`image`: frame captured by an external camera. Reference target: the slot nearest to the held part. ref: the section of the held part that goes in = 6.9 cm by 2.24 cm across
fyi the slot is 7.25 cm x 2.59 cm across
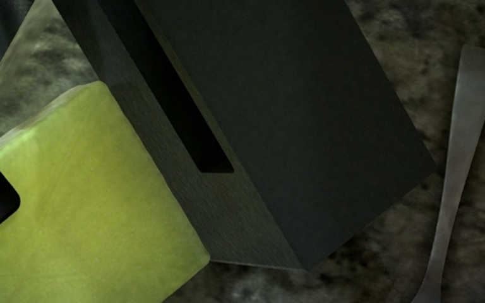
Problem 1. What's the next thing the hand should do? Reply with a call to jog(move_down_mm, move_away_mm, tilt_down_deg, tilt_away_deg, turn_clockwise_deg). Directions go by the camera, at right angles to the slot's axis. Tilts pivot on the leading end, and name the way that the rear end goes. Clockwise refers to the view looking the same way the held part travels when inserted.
jog(-21.5, -21.7, -1, 6, 1)
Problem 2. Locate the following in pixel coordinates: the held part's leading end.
(145, 171)
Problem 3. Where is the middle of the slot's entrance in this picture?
(160, 75)
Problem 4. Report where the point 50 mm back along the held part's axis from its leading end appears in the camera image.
(27, 260)
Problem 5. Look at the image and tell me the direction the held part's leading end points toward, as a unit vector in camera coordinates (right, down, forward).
[0.69, -0.54, 0.48]
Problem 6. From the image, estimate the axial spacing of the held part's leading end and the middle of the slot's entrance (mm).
14.5 mm
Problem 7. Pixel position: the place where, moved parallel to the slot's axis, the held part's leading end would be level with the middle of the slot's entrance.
(179, 146)
